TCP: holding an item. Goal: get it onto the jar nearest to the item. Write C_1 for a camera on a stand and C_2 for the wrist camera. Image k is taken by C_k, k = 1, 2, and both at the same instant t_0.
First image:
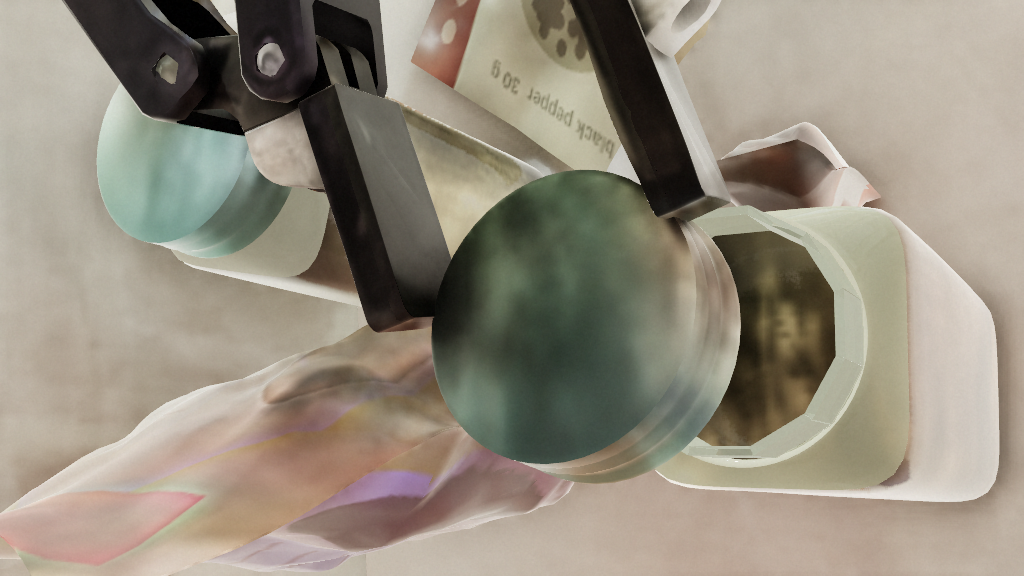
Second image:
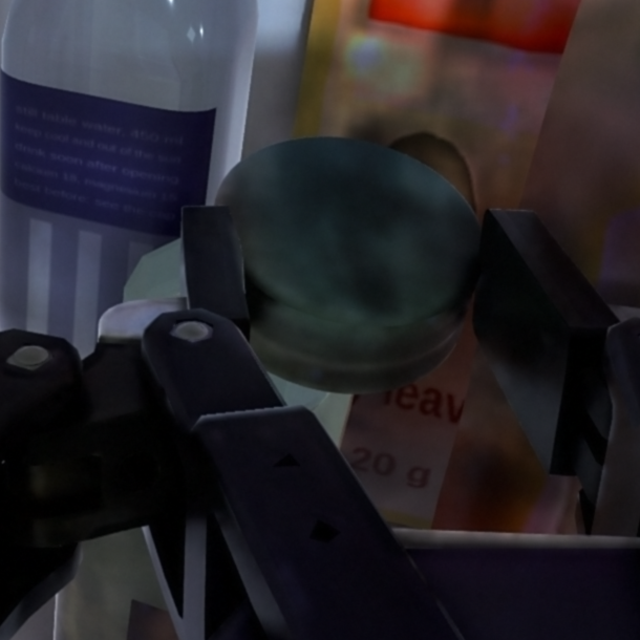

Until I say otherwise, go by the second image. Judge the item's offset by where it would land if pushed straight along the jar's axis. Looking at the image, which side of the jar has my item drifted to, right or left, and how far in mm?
Right, 16.0 mm

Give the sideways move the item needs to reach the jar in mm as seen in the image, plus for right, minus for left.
-16.0 mm

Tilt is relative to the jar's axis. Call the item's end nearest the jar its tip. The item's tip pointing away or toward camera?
away

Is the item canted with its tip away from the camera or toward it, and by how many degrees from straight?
Tip away from the camera, 9°

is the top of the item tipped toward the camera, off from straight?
yes

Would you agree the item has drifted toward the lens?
Yes

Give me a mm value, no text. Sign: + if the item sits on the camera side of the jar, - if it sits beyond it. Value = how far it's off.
0.6

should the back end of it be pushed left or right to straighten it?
left

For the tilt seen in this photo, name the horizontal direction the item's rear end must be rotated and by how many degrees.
Left, 2°

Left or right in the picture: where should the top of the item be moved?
Left
